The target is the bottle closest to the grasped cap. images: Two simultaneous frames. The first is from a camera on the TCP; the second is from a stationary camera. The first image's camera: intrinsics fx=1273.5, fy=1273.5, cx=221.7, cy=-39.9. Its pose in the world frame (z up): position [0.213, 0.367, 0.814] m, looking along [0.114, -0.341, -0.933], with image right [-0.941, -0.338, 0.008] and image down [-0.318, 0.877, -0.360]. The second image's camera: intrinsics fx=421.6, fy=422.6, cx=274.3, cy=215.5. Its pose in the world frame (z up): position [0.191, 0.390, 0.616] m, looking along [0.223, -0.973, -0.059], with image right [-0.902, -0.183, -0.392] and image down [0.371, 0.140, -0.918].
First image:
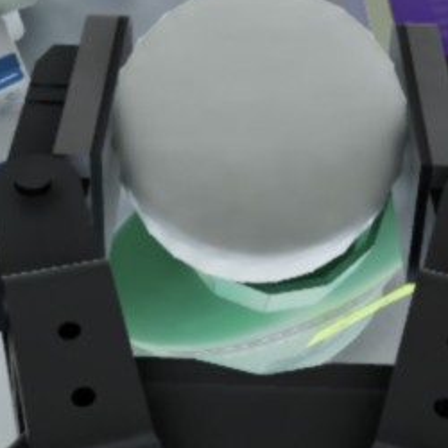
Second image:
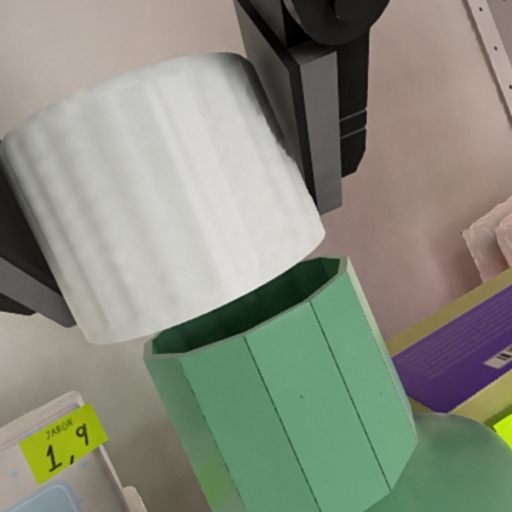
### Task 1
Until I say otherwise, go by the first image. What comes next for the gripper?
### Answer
Tilt the grasped cap's back end 4° toward the top of the picture, pivoting on its bottom. Move the grasped cap 4.3 mm to the right and 3.3 mm toward the bottom of the picture. Then guide it straight on.
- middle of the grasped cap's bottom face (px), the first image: (254, 155)
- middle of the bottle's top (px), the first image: (279, 181)
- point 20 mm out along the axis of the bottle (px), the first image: (286, 156)
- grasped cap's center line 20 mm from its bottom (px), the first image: (258, 136)
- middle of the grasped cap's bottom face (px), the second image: (210, 277)
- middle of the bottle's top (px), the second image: (246, 299)
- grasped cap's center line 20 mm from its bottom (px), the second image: (163, 171)
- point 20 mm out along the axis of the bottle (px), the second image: (199, 191)
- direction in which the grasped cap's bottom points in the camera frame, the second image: [0.38, 0.91, 0.13]
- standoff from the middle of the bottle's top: 5.5 mm
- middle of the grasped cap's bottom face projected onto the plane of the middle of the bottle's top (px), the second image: (223, 306)
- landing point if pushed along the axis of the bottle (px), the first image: (253, 162)
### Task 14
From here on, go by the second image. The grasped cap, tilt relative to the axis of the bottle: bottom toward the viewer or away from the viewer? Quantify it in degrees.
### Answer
4° away
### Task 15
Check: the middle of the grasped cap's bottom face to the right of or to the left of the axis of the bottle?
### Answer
left
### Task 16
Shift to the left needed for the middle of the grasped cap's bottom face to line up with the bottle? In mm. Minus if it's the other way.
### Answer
-4.2
